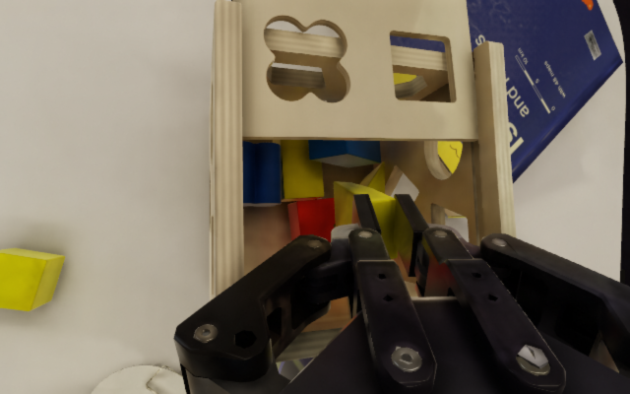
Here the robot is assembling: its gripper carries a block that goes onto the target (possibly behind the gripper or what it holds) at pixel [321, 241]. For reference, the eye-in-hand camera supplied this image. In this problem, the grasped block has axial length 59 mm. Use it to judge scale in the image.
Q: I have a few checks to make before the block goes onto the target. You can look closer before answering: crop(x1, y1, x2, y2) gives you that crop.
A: crop(230, 60, 480, 310)
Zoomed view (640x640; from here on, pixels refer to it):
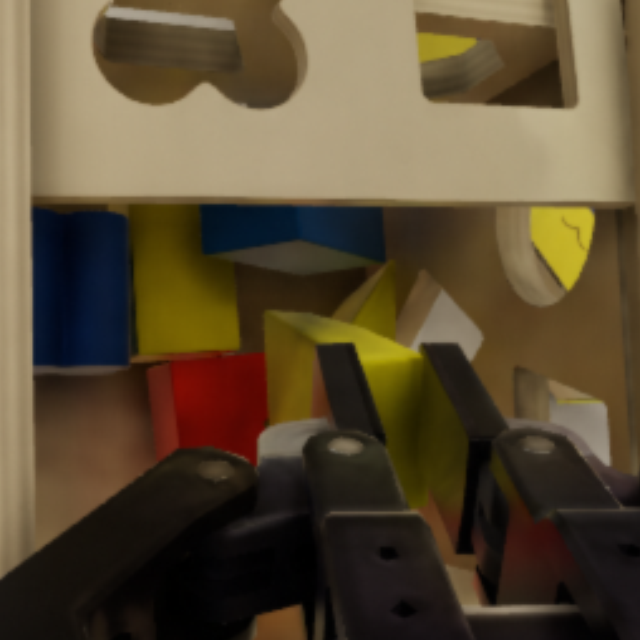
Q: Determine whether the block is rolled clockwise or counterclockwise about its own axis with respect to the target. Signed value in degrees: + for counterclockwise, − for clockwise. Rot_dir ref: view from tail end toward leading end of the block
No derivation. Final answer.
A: 1
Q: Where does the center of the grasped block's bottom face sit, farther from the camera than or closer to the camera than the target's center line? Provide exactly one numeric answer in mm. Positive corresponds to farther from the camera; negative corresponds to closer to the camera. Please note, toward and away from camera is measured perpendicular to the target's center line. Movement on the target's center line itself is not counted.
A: 7
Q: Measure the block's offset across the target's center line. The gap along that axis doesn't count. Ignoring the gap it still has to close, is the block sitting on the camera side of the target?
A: No
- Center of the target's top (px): (233, 465)
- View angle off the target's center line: 18 degrees
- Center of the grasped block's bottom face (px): (291, 365)
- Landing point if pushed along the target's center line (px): (254, 373)
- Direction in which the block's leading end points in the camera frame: [-0.24, -0.20, 0.95]
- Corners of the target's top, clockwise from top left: (169, 360), (269, 350), (296, 566), (195, 585)
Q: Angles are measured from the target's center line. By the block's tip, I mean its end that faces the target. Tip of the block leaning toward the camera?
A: No
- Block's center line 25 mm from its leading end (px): (328, 390)
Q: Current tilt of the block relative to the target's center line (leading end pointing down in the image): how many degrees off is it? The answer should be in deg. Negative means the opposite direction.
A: -16
